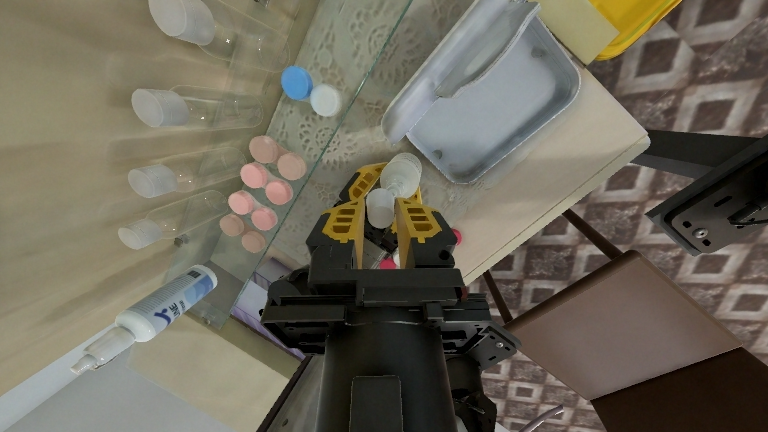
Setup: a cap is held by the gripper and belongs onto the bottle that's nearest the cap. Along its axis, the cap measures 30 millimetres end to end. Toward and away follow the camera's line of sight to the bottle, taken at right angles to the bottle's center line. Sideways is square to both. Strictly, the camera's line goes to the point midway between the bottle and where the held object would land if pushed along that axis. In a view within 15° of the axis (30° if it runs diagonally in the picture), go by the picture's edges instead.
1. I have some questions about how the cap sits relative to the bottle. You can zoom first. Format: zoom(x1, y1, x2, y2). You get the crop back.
zoom(330, 160, 430, 260)
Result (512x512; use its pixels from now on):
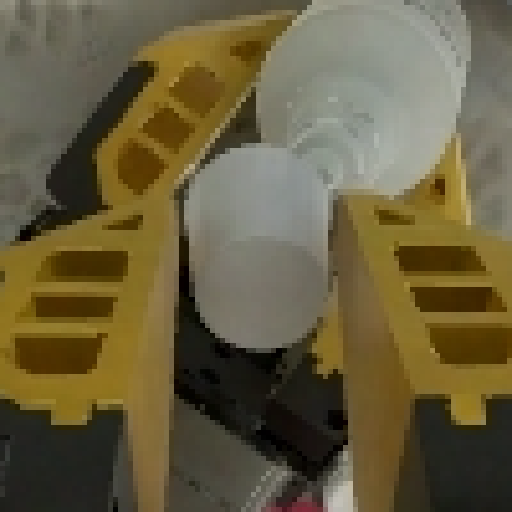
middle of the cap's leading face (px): (257, 211)
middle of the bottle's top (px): (317, 179)
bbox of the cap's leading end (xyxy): [186, 144, 329, 274]
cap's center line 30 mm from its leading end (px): (261, 295)
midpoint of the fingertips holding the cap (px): (260, 227)
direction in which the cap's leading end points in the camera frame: [-0.03, -0.48, 0.88]
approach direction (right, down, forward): [0.18, -0.40, 0.90]
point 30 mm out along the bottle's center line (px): (288, 240)
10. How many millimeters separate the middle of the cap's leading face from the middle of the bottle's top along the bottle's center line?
Unclear from this far: roughly 1 to 23 mm. A closer look would settle it.
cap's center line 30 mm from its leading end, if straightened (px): (218, 281)
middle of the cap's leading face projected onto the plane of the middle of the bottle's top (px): (272, 185)
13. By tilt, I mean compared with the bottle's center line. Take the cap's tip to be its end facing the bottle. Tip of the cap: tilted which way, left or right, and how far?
13° to the left
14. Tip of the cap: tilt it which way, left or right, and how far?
13° to the right
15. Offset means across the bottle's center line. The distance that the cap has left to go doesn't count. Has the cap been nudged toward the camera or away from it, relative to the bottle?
Away from it
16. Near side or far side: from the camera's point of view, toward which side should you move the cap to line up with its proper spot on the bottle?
Near side
